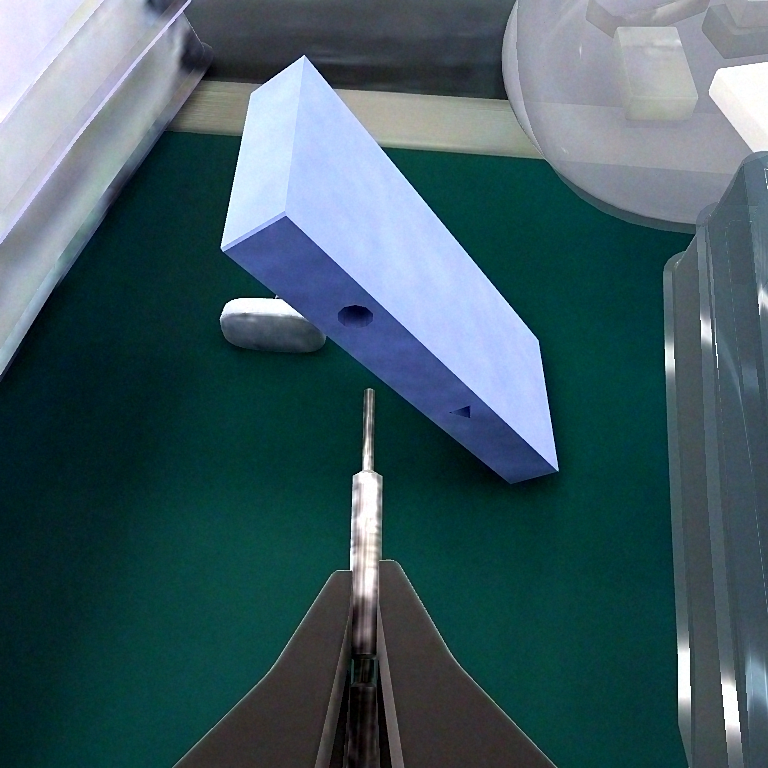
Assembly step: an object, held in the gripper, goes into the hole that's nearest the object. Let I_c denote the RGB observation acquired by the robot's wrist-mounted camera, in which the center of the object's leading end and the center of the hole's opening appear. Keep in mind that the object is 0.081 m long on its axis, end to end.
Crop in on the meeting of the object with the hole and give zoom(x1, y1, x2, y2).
zoom(220, 250, 520, 550)
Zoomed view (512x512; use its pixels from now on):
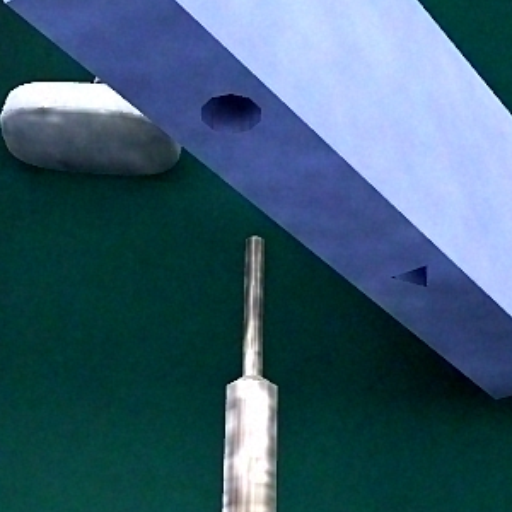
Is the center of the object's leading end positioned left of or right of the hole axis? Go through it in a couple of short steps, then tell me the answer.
Leading end at (255, 238), hole at (230, 114)
Gap along the axis ≈ 15.9 mm
Pushed straight in, it lands at (257, 133)
Its miss has a component of 26.7 px right
Scale that way ≈ 7.93 px/mm
Offset = 26.7 / 7.93 = 3.4 mm
=> Right
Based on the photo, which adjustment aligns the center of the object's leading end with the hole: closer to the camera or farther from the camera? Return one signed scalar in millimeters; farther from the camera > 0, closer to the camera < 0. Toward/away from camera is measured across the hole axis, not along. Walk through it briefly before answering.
Leading end at (255, 238), hole at (230, 114)
Gap along the axis ≈ 15.9 mm
Pushed straight in, it lands at (257, 133)
Its miss has a component of 18.6 px farther from the camera
Scale that way ≈ 5.01 px/mm
Offset = 18.6 / 5.01 = 3.7 mm
=> -3.7
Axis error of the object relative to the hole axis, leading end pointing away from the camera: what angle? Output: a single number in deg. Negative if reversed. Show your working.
Leading end at (255, 238)
30 mm back along its center line: (250, 485)
If it were straight, that would be at (250, 476)
The difference has a component of 10.2 px farther from the camera
At about 3.51 px/mm, that's 10.2 / 3.51 = 2.9 mm
Its back end leans asin(2.9 / 30) = 6° that way, so its leading end points closer to the camera
=> -6
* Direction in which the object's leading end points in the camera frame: [0.01, -0.88, 0.47]
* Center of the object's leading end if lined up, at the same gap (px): (227, 219)
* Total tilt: 6°
